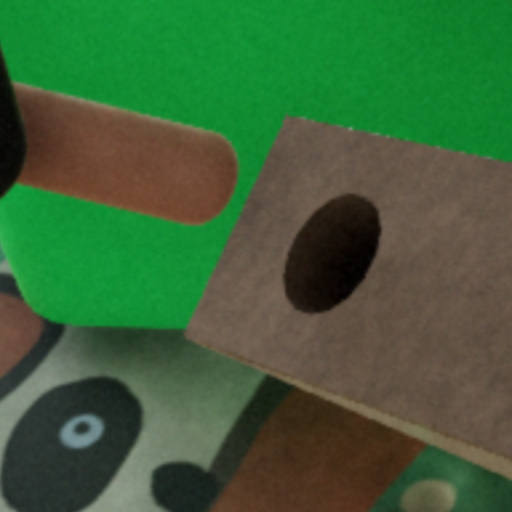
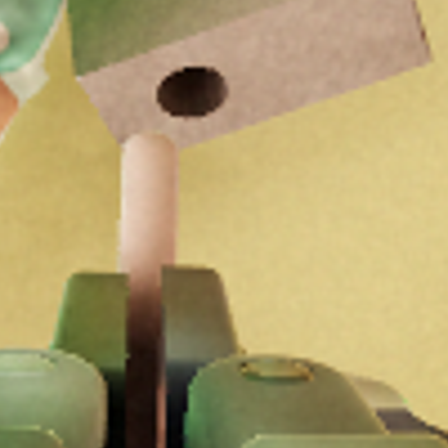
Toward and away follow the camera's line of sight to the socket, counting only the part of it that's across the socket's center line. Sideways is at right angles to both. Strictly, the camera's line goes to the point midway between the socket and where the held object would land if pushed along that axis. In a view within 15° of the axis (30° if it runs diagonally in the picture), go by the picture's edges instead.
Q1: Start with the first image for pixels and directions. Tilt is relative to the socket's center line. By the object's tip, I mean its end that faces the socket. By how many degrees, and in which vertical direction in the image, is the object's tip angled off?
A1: 10° up
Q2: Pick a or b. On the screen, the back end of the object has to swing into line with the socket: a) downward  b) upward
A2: b
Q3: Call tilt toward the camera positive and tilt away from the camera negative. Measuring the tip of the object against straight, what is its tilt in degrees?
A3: +11°
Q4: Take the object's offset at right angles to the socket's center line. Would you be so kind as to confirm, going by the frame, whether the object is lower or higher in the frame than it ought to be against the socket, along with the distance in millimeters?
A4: Higher, 1.1 mm
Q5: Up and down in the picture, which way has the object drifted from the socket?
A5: Up
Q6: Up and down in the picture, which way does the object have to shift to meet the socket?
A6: Down
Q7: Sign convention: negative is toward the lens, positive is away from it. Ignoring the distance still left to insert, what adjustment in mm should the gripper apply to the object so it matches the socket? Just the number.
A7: -5.0
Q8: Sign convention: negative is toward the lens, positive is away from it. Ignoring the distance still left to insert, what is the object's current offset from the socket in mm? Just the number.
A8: 5.0
